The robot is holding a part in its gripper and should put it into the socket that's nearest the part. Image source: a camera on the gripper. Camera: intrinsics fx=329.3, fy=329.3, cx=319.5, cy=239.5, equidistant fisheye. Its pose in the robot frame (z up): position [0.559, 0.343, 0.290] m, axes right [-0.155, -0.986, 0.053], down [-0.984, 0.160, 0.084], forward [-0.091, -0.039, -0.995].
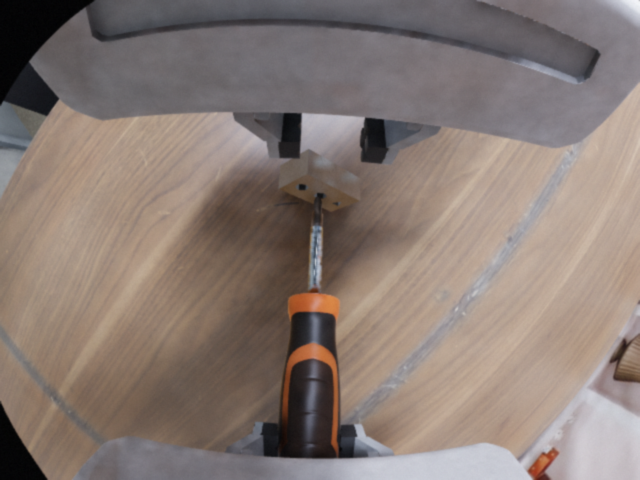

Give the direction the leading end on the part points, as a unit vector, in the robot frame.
[0.86, -0.19, -0.47]

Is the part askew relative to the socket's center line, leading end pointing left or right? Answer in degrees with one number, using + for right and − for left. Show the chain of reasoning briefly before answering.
Leading end at [318, 196]
50 mm back along its center line: [315, 263]
If it were straight, that would be at [316, 265]
The difference has a component of 0.4 px left
At about 1.53 px/mm, that's 0.4 / 1.53 = 0.3 mm
Its tail end leans asin(0.3 / 50) = 0° that way
Answer: 0

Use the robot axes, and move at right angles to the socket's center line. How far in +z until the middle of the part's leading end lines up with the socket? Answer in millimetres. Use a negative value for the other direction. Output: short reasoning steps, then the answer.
Move right ≈ 1.6 mm, along [-0.18, -0.98, 0.05]
Move away from the camera ≈ -1.7 mm, along [-0.41, 0.03, -0.91]
z: 1.6 × 0.05 + -1.7 × -0.91 = 1.6 mm
Answer: +1.6

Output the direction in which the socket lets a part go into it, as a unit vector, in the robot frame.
[0.89, -0.19, -0.41]

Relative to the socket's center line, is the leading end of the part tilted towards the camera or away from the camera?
away

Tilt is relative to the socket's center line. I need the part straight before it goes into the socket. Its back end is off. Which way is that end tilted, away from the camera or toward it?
Toward the camera.
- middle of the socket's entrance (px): [320, 195]
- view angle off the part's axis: 59 degrees
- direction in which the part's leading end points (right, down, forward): [0.03, -0.92, 0.39]
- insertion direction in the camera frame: [0.03, -0.94, 0.33]
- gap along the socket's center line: 0.1 mm
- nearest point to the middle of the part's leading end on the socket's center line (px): [320, 196]
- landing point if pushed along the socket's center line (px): [318, 196]
